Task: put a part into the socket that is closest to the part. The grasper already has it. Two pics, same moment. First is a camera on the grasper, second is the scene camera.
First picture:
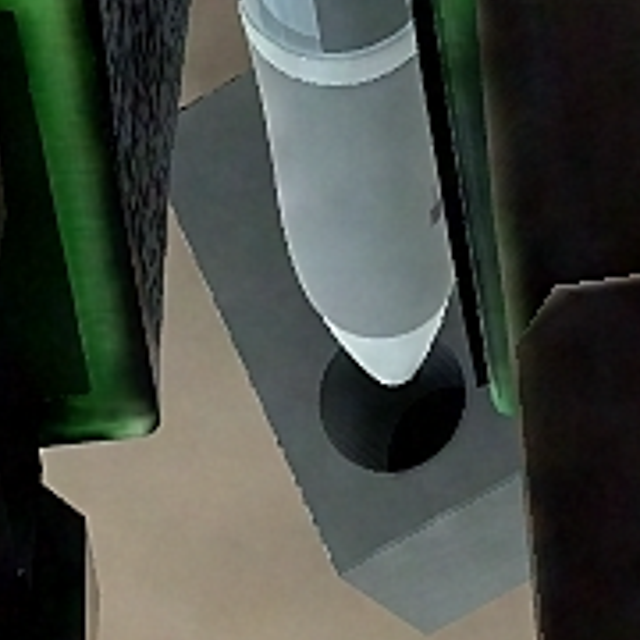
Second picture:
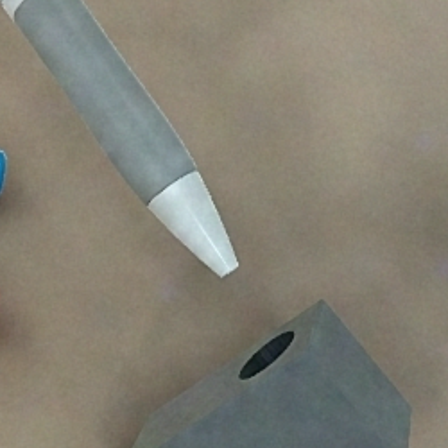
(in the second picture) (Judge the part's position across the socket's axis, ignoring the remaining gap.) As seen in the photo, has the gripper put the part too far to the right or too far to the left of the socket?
It has put it too far to the right.

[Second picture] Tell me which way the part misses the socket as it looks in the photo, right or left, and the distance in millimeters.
Right, 4 millimeters

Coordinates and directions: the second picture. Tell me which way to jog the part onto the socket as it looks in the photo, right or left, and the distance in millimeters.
Left, 4 millimeters

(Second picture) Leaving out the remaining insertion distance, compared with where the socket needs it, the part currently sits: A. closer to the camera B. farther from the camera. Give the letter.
B

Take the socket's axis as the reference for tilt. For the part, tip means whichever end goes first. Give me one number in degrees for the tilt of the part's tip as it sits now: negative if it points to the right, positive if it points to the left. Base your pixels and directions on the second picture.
+5°

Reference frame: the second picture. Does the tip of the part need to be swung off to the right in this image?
Yes.

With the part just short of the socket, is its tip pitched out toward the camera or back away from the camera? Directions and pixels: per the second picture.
Out toward the camera

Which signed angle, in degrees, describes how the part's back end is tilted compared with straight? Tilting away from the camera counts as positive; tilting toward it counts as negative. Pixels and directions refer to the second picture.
+14°
